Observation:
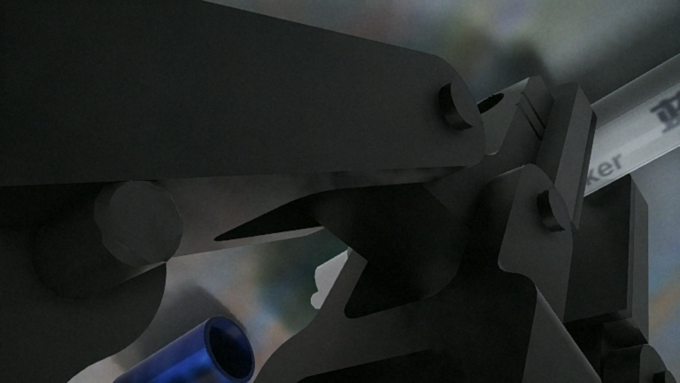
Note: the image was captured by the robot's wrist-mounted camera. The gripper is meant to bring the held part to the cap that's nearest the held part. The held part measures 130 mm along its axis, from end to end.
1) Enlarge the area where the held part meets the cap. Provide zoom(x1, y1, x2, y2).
zoom(180, 203, 360, 383)
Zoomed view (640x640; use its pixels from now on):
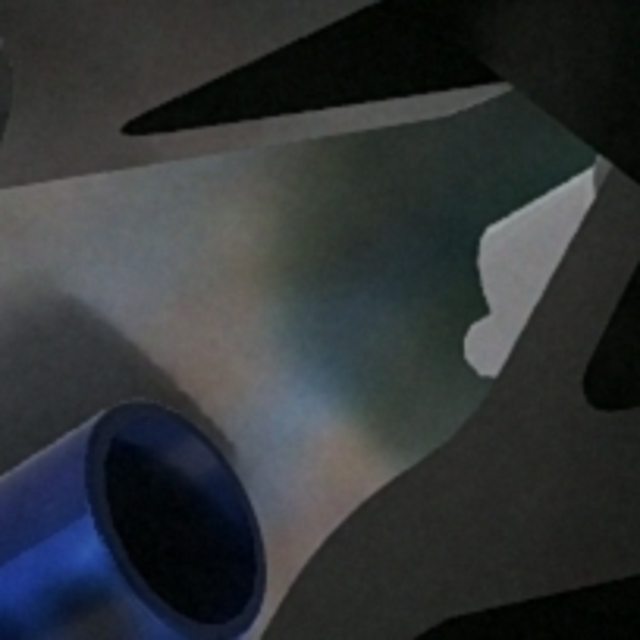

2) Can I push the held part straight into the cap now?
No. Shift the held part 0.6 mm closer to the camera. Then guide it straight in.

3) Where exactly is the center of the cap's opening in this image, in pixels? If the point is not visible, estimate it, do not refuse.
(182, 518)

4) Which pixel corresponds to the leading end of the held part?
(470, 360)

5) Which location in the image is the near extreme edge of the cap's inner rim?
(124, 552)

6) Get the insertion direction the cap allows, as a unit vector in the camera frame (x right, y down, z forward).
[-0.80, 0.51, 0.31]

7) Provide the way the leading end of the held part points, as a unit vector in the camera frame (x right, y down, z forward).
[-0.81, 0.50, 0.31]

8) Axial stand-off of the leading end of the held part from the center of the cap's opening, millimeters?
22.0 mm

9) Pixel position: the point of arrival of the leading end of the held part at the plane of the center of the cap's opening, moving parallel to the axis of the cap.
(191, 522)
